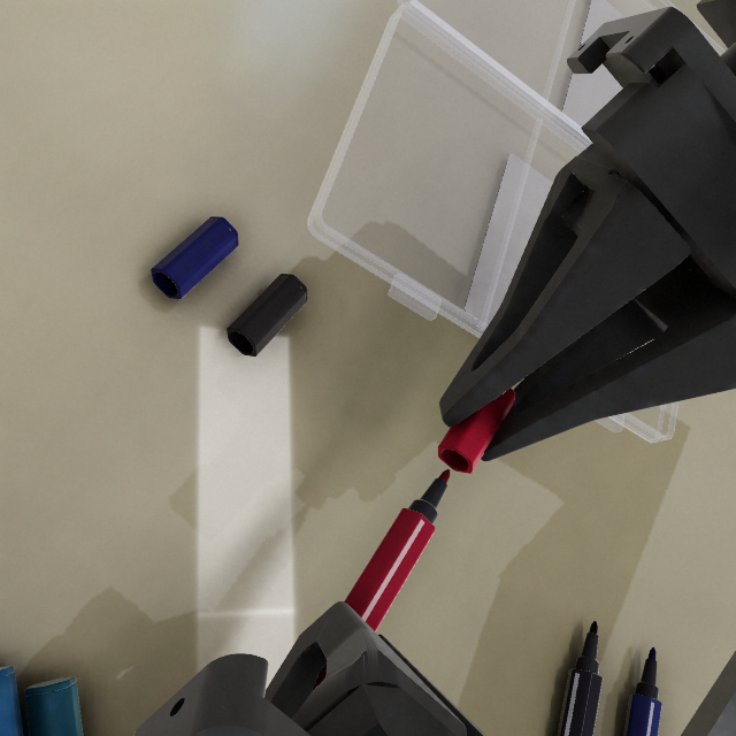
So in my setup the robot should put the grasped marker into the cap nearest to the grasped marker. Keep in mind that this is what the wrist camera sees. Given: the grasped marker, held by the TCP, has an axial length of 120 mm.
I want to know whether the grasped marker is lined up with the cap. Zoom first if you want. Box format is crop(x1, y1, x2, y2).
crop(370, 410, 530, 570)
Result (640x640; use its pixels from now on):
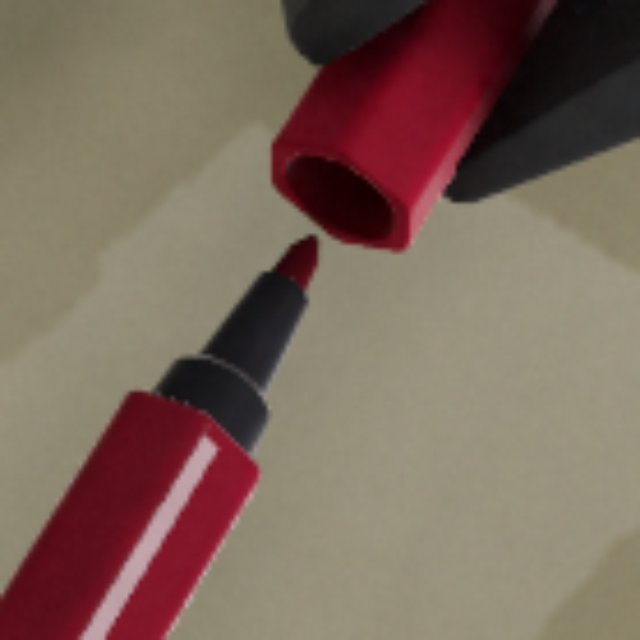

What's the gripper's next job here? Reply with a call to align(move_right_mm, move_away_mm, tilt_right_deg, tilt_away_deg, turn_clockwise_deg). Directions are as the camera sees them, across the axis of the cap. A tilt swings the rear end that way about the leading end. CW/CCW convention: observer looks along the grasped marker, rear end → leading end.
align(-0.1, -1.7, -1, 1, 0)

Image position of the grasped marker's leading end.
(315, 235)

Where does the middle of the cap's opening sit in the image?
(338, 198)

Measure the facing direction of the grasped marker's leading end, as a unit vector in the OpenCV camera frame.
[0.51, -0.69, 0.51]

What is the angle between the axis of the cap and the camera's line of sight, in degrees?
62.2°

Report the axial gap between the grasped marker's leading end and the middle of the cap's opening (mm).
2.4 mm

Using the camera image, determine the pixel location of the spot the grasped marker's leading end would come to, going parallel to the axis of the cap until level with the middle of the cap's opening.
(333, 208)
